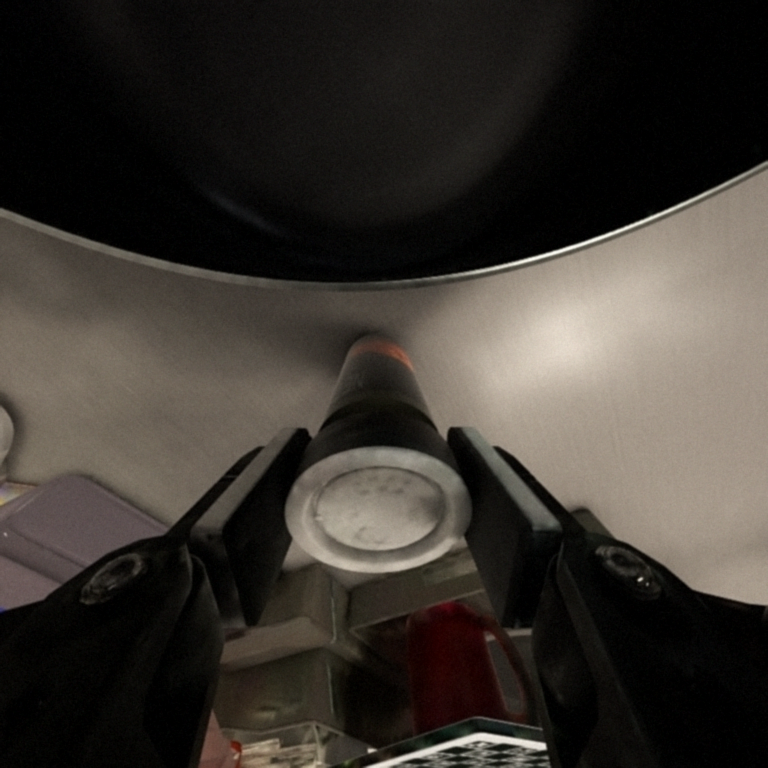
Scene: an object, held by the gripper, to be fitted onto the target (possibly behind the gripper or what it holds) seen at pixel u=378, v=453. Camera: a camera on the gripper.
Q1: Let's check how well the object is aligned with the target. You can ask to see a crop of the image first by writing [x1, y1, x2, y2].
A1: [250, 300, 540, 590]
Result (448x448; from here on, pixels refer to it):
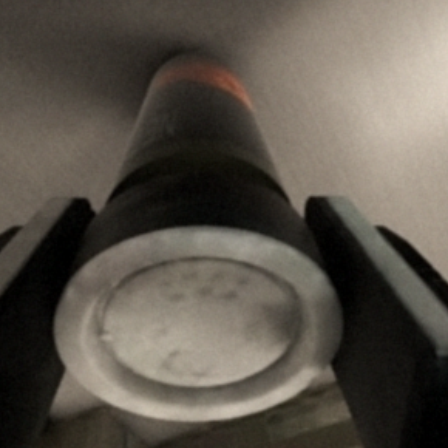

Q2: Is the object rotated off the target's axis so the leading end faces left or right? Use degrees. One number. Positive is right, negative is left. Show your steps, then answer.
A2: Leading end at [198, 271]
10 mm back along its center line: [199, 324]
If it were straight, that would be at [198, 323]
The difference has a component of 0.9 px right
At about 6.77 px/mm, that's 0.9 / 6.77 = 0.1 mm
Its back end leans asin(0.1 / 10) = 1° that way, so its leading end points left
Answer: -1

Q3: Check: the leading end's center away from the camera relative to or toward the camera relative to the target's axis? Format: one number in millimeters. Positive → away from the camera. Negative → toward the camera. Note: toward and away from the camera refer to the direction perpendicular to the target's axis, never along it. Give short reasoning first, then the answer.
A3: Leading end at [198, 271], target at [198, 237]
Gap along the axis ≈ 12.2 mm
Pushed straight on, it lands at [198, 225]
Its miss has a component of 12.5 px toward the camera
Scale that way ≈ 3.87 px/mm
Offset = 12.5 / 3.87 = 3.2 mm
Answer: -3.2
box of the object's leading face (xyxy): [78, 172, 315, 346]
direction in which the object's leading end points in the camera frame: [-0.03, -0.44, 0.90]
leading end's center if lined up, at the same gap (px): [198, 285]
